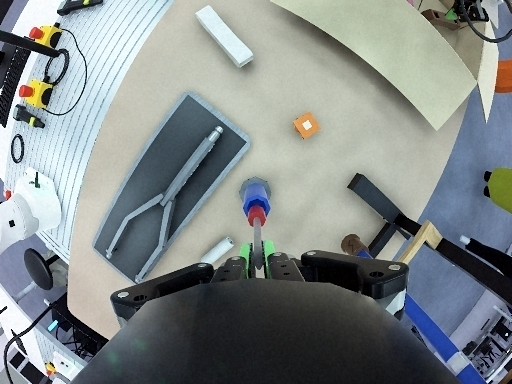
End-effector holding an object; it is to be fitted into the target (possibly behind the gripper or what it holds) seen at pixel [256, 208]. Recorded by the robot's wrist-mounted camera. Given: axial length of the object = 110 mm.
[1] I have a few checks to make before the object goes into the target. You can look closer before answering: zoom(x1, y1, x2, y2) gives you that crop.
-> zoom(200, 160, 300, 260)
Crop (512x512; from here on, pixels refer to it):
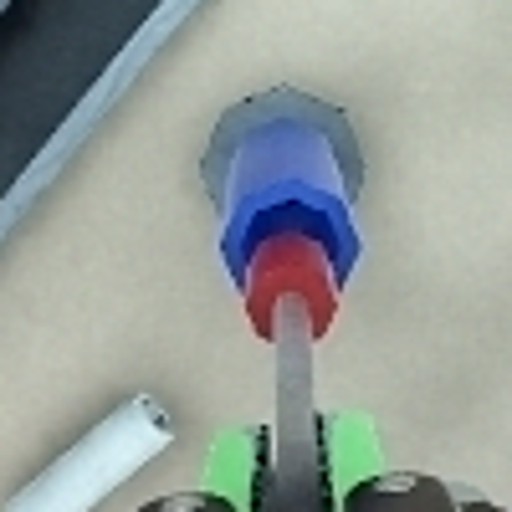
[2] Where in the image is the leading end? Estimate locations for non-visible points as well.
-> x=289, y=272
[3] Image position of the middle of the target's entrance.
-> x=290, y=247
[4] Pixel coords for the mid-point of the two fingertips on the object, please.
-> x=299, y=493
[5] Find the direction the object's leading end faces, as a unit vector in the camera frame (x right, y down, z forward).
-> [-0.01, -0.26, 0.97]
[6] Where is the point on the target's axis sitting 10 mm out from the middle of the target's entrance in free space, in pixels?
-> x=291, y=261
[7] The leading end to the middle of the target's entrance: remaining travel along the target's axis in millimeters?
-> Hard to tell at this size: roughly 0 to 24 mm. A closer look would help.
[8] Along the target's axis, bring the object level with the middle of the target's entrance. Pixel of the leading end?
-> x=289, y=265
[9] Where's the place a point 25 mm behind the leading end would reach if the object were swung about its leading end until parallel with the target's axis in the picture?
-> x=292, y=310
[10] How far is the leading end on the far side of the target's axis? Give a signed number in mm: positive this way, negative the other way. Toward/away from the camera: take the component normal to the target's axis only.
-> 4
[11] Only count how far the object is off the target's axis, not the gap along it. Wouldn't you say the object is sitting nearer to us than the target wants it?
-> No
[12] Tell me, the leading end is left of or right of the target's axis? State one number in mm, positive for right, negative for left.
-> -1
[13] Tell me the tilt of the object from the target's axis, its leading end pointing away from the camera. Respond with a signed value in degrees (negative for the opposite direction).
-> -2.2
